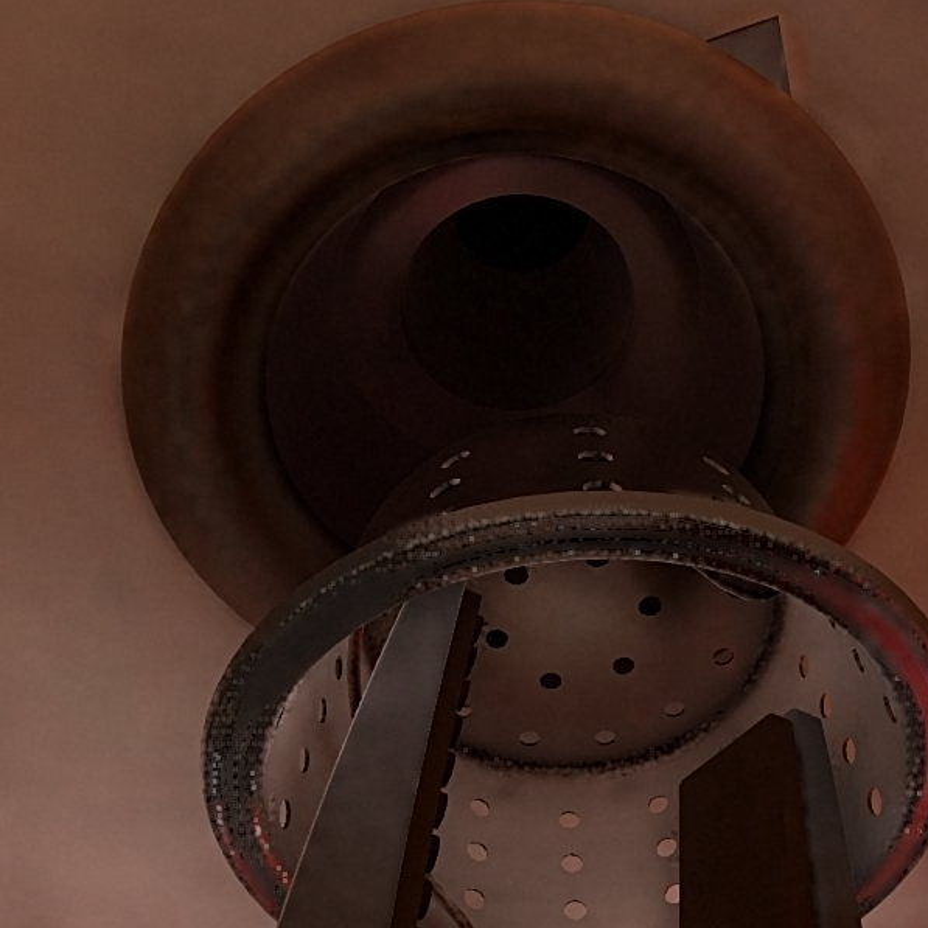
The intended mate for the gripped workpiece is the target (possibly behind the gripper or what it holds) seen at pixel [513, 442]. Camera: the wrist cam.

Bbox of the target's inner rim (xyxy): [188, 95, 840, 673]
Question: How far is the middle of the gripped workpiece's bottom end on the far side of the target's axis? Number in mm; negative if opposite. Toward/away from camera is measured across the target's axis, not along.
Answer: 24
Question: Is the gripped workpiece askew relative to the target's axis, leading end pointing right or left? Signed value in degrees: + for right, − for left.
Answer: 1
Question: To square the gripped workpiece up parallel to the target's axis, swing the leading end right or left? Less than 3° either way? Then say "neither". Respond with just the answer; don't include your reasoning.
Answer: neither
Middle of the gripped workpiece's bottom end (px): (572, 620)
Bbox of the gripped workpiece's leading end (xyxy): [356, 409, 785, 769]
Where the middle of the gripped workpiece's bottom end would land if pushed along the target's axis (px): (568, 576)
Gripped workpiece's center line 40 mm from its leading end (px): (592, 847)
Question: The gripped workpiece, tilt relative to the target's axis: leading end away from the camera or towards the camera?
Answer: Away
